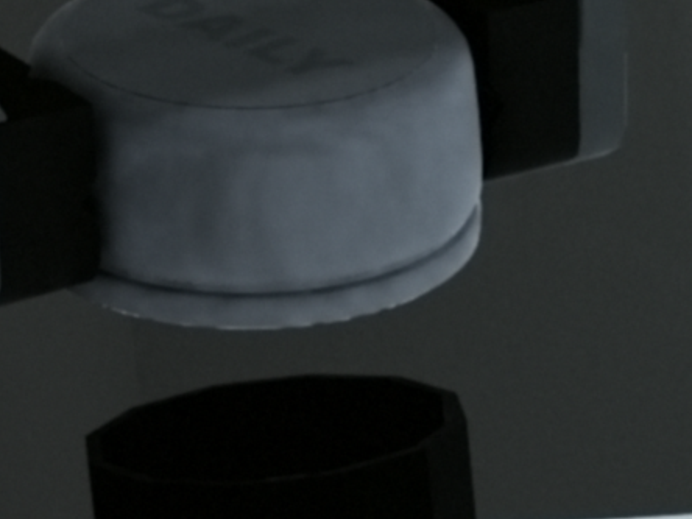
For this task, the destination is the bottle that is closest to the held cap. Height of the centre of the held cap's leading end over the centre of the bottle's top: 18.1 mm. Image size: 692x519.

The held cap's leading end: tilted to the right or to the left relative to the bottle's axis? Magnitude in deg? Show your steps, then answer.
Leading end at [251, 231]
10 mm back along its center line: [250, 127]
If it were straight, that would be at [239, 120]
The difference has a component of 10.3 px to the right
At about 11.5 px/mm, that's 10.3 / 11.5 = 0.9 mm
Its top leans asin(0.9 / 10) = 5° that way, so its leading end points to the left
Final answer: 5 deg left

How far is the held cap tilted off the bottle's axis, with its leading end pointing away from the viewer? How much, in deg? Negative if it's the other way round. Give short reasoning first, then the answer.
If it were straight, the held cap would be seen about 77° from end-on
It's seen about 65° from end-on
Its top leans 77 - 65 = 12° toward the viewer, so its leading end points away from the viewer
Final answer: 12
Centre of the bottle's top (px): [275, 427]
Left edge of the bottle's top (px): [81, 448]
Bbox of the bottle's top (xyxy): [84, 374, 467, 485]
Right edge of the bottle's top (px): [468, 406]
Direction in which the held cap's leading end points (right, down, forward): [-0.03, 0.90, 0.43]
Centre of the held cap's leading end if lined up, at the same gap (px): [254, 230]
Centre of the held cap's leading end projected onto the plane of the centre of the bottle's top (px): [272, 428]
